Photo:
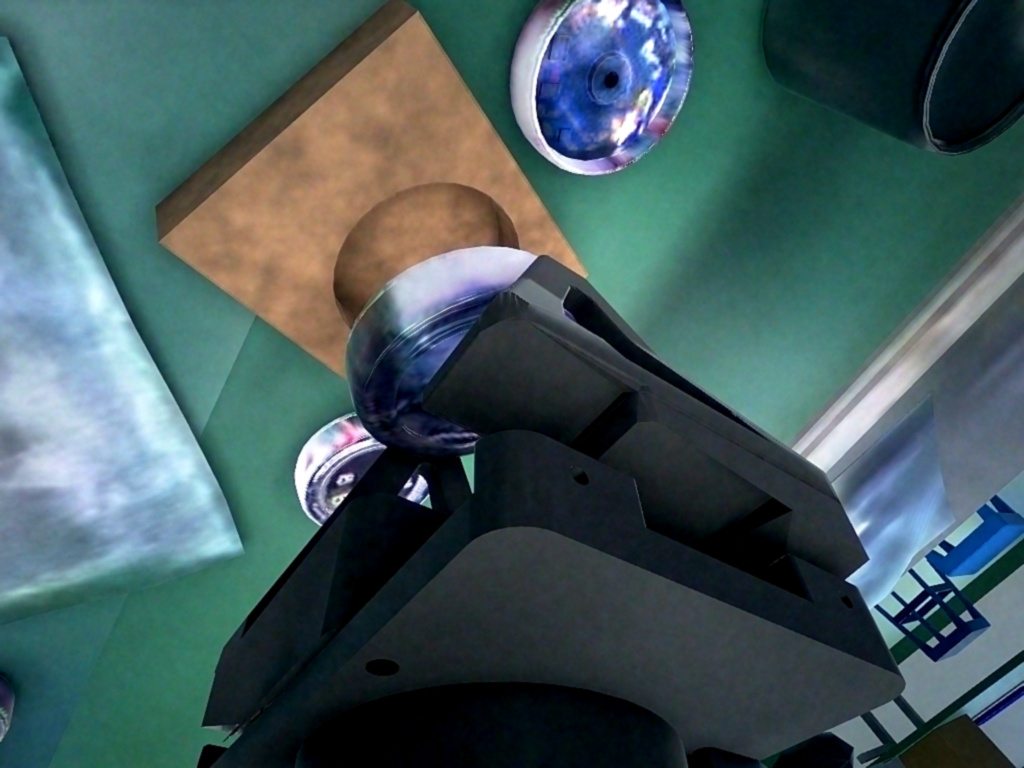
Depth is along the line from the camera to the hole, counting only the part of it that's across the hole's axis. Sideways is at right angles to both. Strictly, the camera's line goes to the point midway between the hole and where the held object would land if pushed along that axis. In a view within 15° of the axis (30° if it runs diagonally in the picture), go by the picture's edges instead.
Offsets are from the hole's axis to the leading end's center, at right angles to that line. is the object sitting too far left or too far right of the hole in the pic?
too far left
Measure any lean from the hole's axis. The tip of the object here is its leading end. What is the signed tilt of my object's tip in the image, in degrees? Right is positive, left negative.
8°
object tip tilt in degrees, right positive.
8
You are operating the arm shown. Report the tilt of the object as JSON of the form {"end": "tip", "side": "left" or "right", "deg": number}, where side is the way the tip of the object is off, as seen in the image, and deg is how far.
{"end": "tip", "side": "right", "deg": 8}
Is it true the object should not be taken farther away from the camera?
No
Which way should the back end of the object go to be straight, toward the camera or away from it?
Toward the camera, by 6°.
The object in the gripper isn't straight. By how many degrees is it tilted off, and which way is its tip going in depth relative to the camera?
6°, tip toward the camera
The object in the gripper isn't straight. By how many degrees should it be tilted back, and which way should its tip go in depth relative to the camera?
6°, tip away from the camera
